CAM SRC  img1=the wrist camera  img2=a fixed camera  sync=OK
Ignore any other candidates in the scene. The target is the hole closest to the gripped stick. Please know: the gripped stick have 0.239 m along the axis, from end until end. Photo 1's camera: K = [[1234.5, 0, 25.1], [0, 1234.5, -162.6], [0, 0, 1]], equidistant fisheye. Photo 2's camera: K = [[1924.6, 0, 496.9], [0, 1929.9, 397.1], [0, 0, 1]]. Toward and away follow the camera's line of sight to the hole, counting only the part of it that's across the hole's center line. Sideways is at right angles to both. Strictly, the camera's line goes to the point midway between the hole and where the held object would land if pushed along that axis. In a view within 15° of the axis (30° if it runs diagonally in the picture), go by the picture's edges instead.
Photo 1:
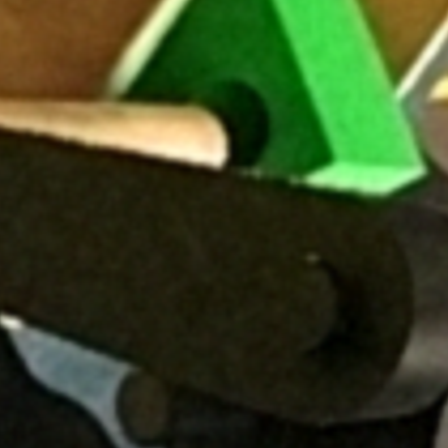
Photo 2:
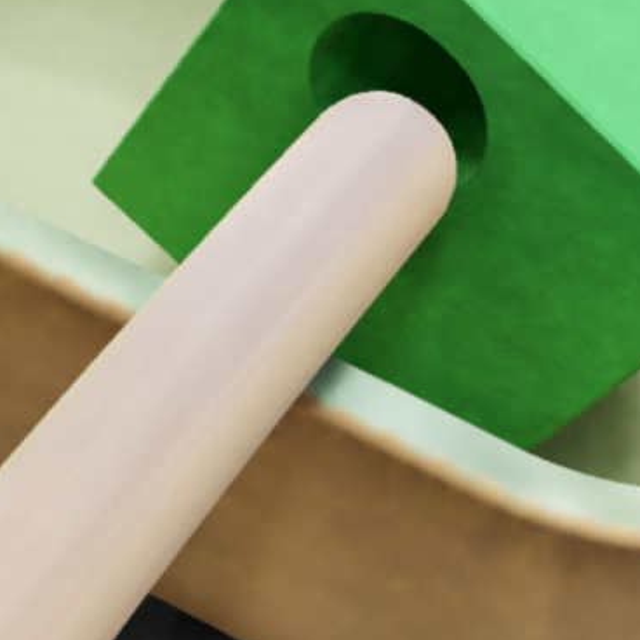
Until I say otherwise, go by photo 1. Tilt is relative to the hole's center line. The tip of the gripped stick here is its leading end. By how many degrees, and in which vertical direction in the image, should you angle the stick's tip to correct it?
5° down
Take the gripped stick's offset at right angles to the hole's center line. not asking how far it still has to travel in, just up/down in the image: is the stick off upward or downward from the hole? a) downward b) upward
a
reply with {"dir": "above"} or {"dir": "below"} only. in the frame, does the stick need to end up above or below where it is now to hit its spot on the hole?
{"dir": "above"}
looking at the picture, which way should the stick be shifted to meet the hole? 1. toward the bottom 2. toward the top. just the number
2
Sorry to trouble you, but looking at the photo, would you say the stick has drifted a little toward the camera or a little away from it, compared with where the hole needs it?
away
